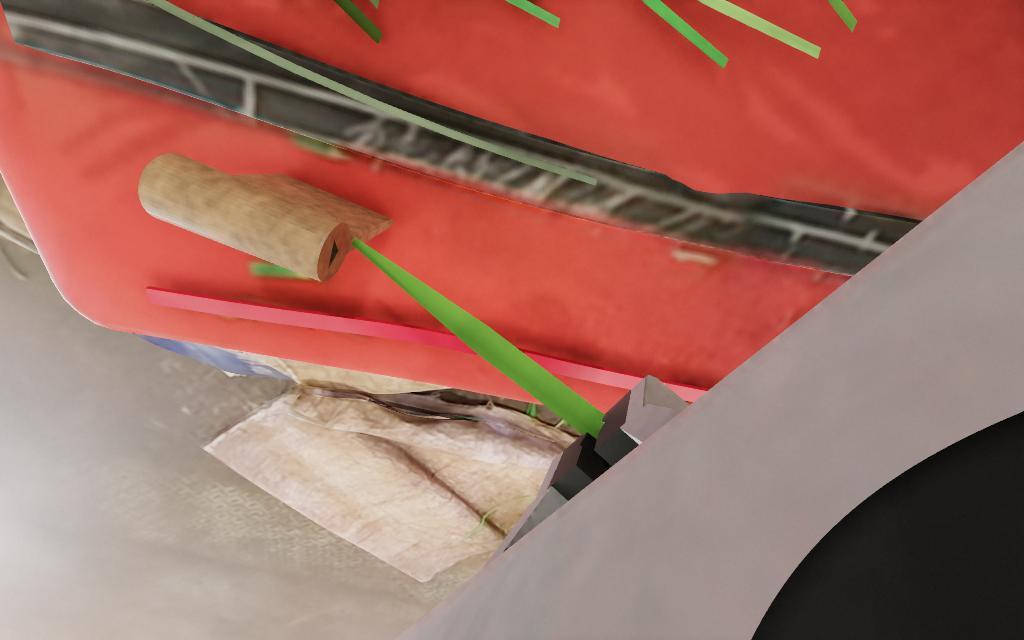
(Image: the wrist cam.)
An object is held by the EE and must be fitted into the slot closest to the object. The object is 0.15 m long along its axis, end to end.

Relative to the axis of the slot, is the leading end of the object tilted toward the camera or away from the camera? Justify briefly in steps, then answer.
If it were straight, the object would be seen about 71° from end-on
It's seen about 64° from end-on
Its rear end leans 71 - 64 = 7° toward the camera, so its leading end points away from the camera
Answer: away
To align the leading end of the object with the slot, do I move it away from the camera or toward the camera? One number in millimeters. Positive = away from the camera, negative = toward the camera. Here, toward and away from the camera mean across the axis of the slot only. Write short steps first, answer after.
Leading end at [353, 240], slot at [334, 252]
Gap along the axis ≈ 3.5 mm
Pushed straight in, it lands at [339, 234]
Its miss has a component of 2.5 px toward the camera
Scale that way ≈ 1.71 px/mm
Offset = 2.5 / 1.71 = 1.5 mm
Answer: +1.5
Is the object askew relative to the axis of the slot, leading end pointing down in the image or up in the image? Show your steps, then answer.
Leading end at [353, 240]
50 mm back along its center line: [523, 369]
If it were straight, that would be at [546, 319]
The difference has a component of 53.9 px down in the image
At about 4.08 px/mm, that's 53.9 / 4.08 = 13.2 mm
Its rear end leans asin(13.2 / 50) = 15° that way, so its leading end points up in the image
Answer: up
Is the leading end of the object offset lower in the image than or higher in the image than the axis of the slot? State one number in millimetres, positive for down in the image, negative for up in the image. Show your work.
Leading end at [353, 240], slot at [334, 252]
Gap along the axis ≈ 3.5 mm
Pushed straight in, it lands at [339, 234]
Its miss has a component of 18.5 px up in the image
Scale that way ≈ 4.25 px/mm
Offset = 18.5 / 4.25 = 4.4 mm
Answer: -4.4
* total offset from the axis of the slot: 4.6 mm
